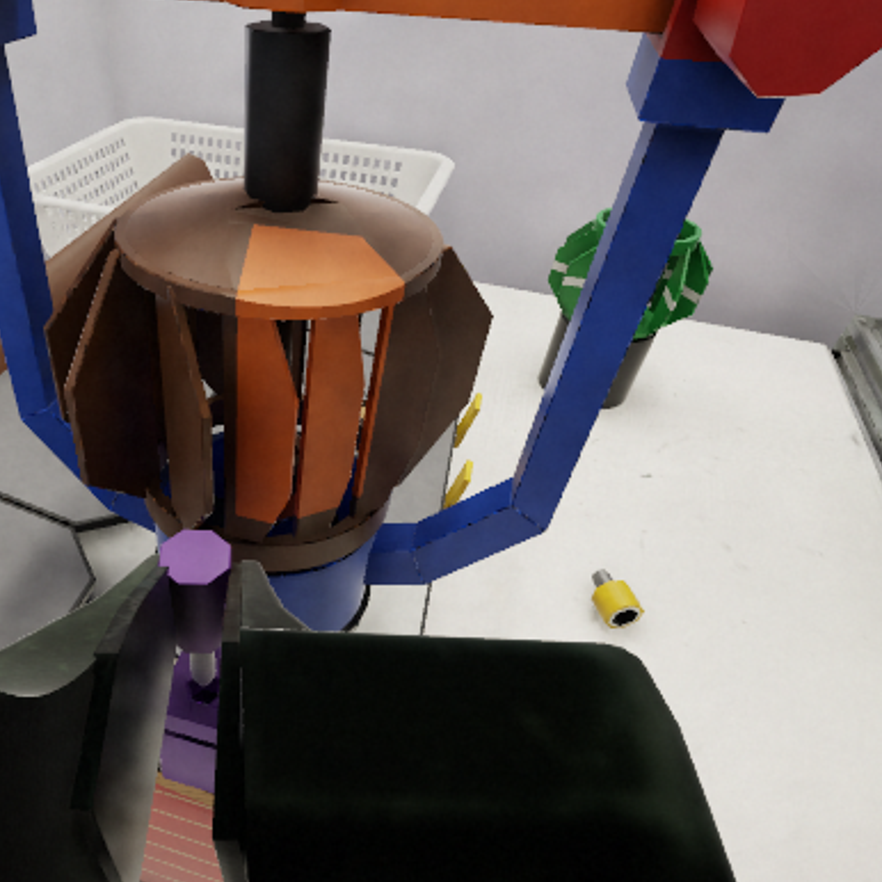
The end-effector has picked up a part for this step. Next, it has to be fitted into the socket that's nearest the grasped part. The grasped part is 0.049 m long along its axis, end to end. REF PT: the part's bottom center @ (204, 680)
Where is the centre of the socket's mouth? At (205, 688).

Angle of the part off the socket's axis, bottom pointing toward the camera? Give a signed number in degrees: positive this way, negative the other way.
-5
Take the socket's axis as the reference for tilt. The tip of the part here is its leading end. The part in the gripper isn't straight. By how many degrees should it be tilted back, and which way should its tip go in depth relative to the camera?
5°, tip toward the camera
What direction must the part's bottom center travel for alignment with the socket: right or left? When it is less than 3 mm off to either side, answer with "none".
none
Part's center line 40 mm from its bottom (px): (197, 583)
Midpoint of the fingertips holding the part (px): (198, 553)
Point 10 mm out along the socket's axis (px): (204, 665)
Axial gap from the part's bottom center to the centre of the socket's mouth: 3.3 mm
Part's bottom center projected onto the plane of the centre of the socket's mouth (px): (204, 688)
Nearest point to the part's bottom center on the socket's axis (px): (204, 680)
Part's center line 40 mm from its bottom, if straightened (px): (199, 571)
